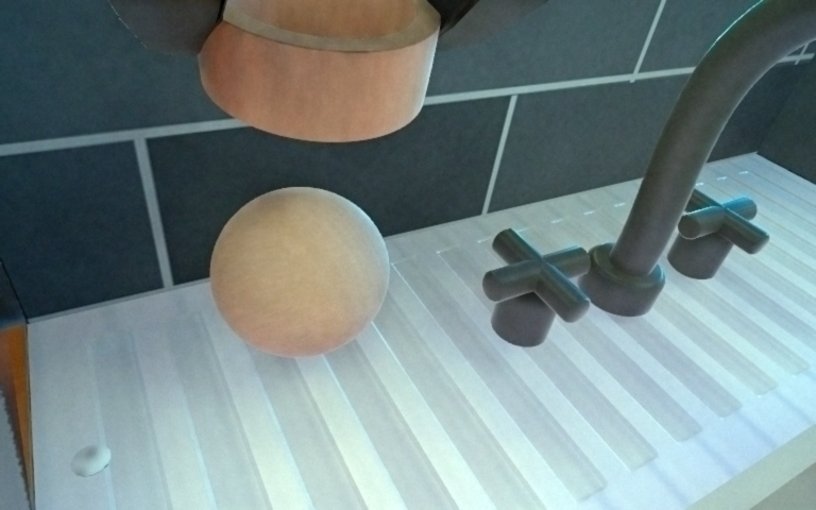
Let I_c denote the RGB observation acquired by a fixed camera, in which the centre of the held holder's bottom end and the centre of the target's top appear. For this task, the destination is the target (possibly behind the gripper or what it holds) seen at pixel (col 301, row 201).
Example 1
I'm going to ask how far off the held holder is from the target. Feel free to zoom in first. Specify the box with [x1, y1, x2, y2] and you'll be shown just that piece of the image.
[170, 0, 550, 380]
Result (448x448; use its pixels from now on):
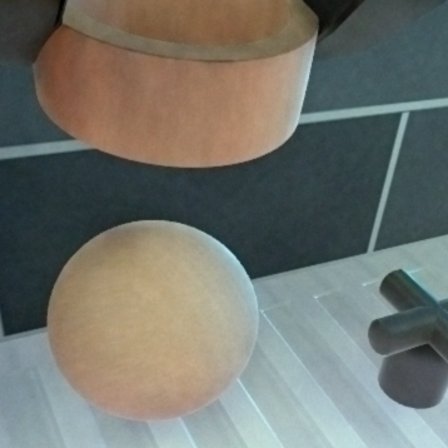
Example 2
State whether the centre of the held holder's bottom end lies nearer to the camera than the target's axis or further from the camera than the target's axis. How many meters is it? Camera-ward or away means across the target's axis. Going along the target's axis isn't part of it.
0.0012 m nearer
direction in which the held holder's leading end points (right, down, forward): [-0.17, 0.70, 0.70]
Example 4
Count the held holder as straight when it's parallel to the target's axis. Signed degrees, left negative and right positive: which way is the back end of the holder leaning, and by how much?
+2°
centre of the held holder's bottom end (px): (172, 93)
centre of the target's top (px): (154, 236)
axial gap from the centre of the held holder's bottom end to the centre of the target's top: 0.0281 m
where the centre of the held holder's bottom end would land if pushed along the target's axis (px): (169, 240)
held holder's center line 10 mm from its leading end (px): (176, 31)
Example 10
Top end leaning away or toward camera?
toward
